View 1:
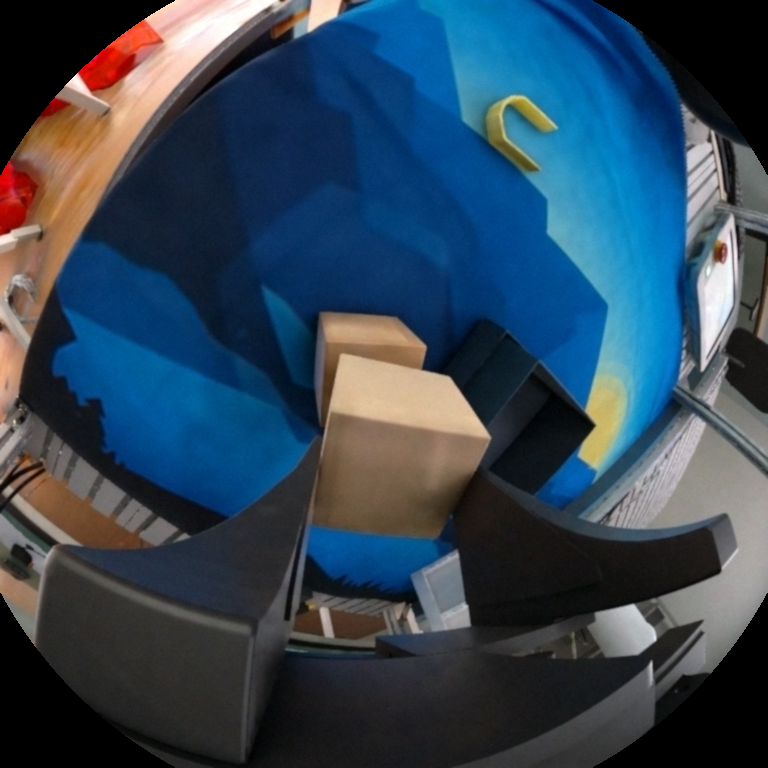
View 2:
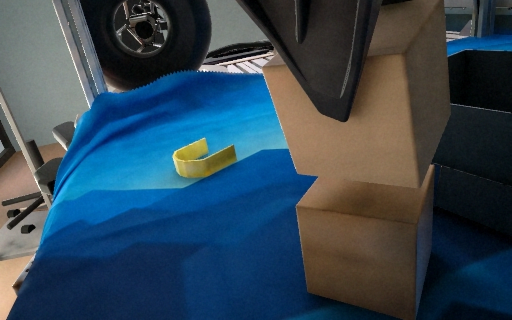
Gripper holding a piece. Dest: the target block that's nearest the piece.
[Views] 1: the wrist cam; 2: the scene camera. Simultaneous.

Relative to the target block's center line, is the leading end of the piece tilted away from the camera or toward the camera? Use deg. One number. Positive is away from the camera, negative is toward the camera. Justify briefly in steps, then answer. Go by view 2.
If it were straight, the piece would be seen about 66° from end-on
It's seen about 56° from end-on
Its tail end leans 66 - 56 = 10° toward the camera, so its leading end points away from the camera
=> 10
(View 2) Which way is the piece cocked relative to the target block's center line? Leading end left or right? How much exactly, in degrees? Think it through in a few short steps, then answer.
Leading end at (373, 144)
30 mm back along its center line: (363, 92)
If it were straight, that would be at (371, 86)
The difference has a component of 8.5 px left
At about 2.22 px/mm, that's 8.5 / 2.22 = 3.8 mm
Its tail end leans asin(3.8 / 30) = 7° that way, so its leading end points right
=> right, 7 degrees
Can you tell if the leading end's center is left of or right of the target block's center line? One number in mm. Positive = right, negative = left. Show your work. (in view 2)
Leading end at (373, 144), target block at (367, 184)
Gap along the axis ≈ 22.9 mm
Pushed straight on, it lands at (375, 183)
Its miss has a component of 7.5 px right
Scale that way ≈ 1.95 px/mm
Offset = 7.5 / 1.95 = 3.8 mm
=> 3.8
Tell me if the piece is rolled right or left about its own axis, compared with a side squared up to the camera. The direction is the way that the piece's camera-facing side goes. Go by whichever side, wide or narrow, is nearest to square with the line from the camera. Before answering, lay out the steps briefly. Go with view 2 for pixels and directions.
Across its leading end, its midline runs from (321, 141) to (437, 147)
Square to the camera, that would run from (315, 155) to (437, 132)
So it's rolled about 25° left
=> left
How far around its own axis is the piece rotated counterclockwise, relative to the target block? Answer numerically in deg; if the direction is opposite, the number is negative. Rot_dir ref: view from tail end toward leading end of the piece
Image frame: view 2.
-6
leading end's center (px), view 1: (383, 414)
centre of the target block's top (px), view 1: (371, 388)
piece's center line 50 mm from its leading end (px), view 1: (392, 474)
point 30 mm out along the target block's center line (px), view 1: (385, 416)
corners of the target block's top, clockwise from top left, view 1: (326, 340), (427, 346), (408, 425), (319, 428)
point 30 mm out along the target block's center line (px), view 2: (365, 132)
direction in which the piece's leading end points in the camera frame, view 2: [0.32, 0.79, 0.51]
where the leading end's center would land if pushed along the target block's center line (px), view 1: (373, 393)
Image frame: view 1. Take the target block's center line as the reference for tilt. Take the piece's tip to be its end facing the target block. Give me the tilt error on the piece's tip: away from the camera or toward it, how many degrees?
Away from the camera, 10°
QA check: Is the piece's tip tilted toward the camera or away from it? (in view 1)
The tip is tilted 10° away from the camera.
